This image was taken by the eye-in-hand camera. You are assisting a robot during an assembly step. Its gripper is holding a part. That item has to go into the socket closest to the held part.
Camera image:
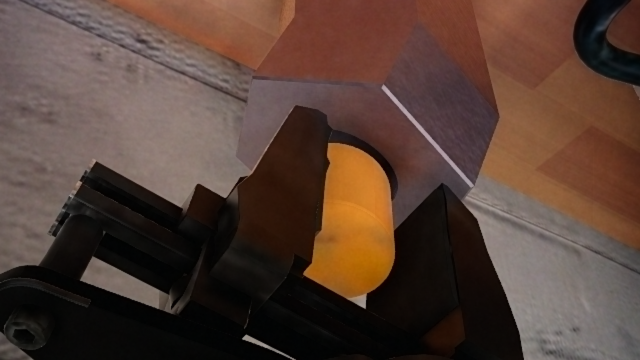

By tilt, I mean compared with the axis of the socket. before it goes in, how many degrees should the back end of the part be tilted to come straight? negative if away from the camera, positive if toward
-24°
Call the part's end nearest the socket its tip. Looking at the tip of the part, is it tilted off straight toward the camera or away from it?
Away
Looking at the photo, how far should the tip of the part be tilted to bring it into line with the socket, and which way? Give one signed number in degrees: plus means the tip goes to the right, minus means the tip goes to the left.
14°
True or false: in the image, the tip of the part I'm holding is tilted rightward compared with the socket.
False
